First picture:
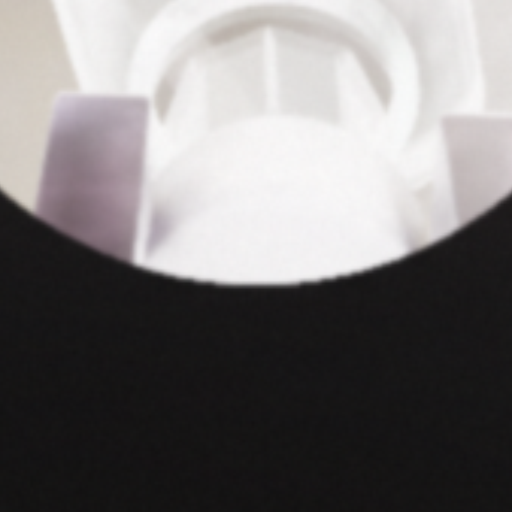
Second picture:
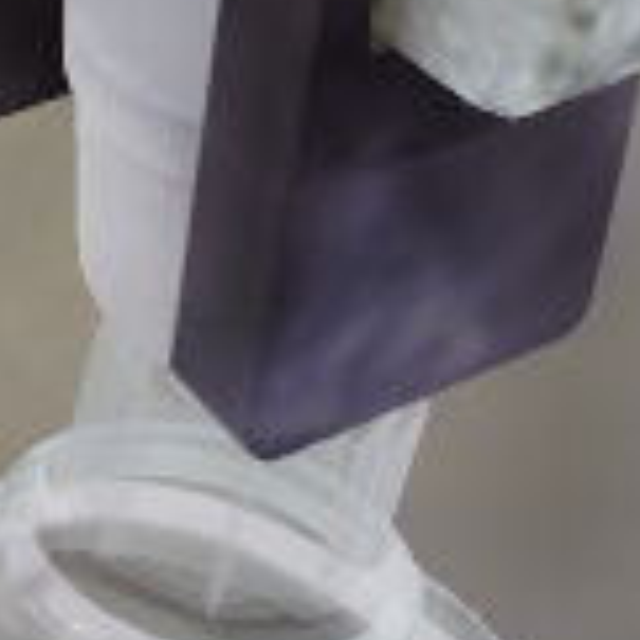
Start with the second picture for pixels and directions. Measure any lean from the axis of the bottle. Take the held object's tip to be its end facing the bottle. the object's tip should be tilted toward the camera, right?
yes
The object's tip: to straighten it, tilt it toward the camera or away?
Toward, by 15°.
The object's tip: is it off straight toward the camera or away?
Away, by 15°.
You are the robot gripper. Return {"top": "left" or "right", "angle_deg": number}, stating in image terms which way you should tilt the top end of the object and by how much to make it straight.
{"top": "right", "angle_deg": 12}
